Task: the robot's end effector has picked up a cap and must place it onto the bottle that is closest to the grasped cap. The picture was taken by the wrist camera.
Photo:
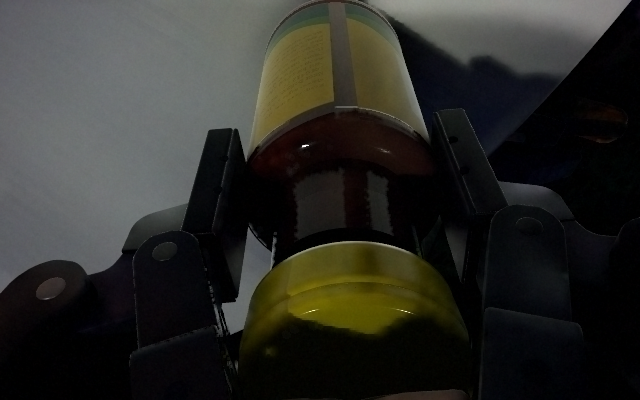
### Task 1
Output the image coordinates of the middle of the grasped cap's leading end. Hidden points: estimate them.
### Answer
(351, 321)
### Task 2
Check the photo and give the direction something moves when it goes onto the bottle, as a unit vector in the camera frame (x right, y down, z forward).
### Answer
[-0.01, -0.66, 0.75]
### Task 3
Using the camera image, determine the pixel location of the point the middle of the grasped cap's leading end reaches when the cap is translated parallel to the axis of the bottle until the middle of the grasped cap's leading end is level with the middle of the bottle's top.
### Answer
(348, 280)
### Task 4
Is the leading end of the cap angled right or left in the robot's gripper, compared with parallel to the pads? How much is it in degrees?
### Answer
0°
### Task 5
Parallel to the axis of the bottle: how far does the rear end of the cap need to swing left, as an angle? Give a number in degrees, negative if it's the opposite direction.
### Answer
0
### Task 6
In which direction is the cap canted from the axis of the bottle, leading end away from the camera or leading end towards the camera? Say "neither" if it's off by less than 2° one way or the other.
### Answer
Away
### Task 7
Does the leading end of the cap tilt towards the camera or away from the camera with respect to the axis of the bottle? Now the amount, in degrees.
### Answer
Away, 7°
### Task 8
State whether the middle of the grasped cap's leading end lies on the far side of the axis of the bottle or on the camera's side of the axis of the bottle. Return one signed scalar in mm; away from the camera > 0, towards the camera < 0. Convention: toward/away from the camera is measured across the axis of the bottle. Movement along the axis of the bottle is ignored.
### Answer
-0.7
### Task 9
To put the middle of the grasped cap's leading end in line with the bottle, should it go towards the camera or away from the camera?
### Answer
Away
